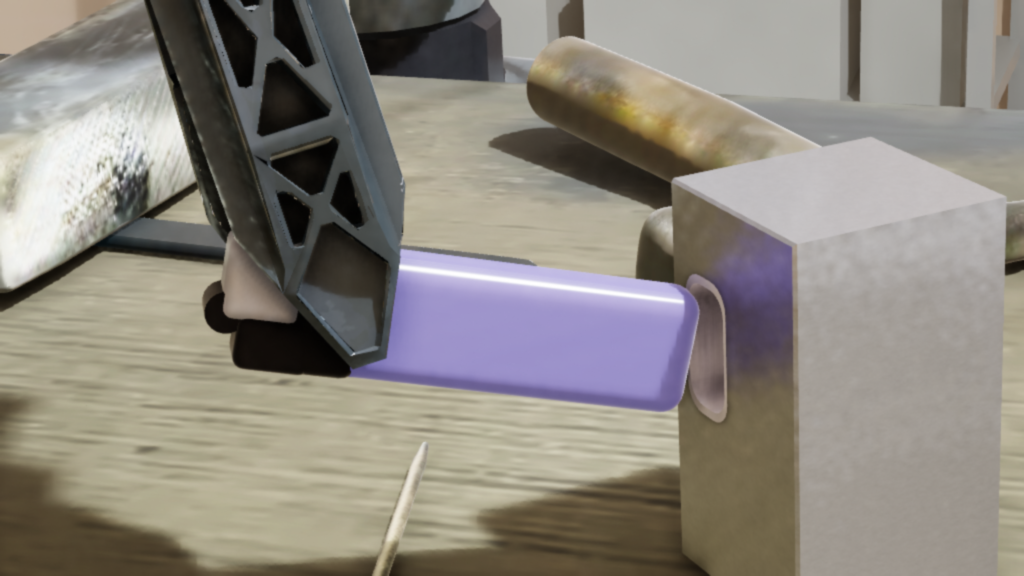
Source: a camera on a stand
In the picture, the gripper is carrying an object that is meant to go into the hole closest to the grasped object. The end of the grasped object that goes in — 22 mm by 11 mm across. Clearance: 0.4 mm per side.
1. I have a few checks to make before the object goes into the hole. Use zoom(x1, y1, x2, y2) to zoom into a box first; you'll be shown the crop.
zoom(280, 26, 830, 576)
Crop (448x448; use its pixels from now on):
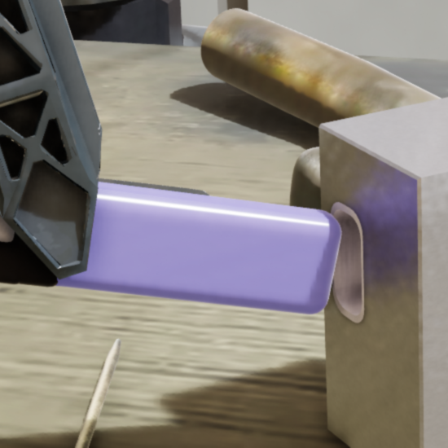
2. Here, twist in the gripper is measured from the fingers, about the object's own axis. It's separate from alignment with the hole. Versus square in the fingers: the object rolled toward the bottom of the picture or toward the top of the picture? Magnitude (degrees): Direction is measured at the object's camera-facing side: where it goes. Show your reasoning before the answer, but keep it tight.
Across its leading end, its midline runs from (323, 309) to (341, 219)
Square in the fingers, that would run from (325, 310) to (340, 217)
So it's rolled about 7° toward the bottom of the picture
Final answer: 7 deg down
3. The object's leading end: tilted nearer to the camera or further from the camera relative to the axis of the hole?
nearer
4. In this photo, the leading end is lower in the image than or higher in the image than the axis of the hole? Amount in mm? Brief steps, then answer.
Leading end at (332, 264), hole at (347, 262)
Gap along the axis ≈ 3.9 mm
Pushed straight in, it lands at (348, 260)
Its miss has a component of 1.8 px toward the top of the picture
Scale that way ≈ 4.7 px/mm
Offset = 1.8 / 4.7 = 0.4 mm
Final answer: 0.4 mm higher
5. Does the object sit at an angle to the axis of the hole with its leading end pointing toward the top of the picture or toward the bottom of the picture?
down
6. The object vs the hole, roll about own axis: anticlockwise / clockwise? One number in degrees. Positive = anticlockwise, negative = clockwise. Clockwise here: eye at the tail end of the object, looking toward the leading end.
2
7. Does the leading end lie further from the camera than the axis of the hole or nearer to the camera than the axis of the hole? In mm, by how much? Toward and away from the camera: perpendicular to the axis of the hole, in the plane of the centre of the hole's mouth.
0.8 mm nearer
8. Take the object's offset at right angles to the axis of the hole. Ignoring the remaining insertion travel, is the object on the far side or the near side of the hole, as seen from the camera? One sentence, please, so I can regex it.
It is on the near side.
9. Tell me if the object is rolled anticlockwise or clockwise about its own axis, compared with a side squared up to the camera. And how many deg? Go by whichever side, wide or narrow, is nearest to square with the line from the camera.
16 deg clockwise
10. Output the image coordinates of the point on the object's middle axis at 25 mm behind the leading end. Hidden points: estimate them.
(218, 250)
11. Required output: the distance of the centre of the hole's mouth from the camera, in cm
40.8 cm
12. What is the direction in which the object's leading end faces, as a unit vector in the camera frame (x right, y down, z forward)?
[0.97, 0.12, 0.21]
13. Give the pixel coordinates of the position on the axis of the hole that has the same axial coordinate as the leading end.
(331, 266)
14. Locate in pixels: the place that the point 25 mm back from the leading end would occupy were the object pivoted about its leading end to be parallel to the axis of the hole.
(227, 290)
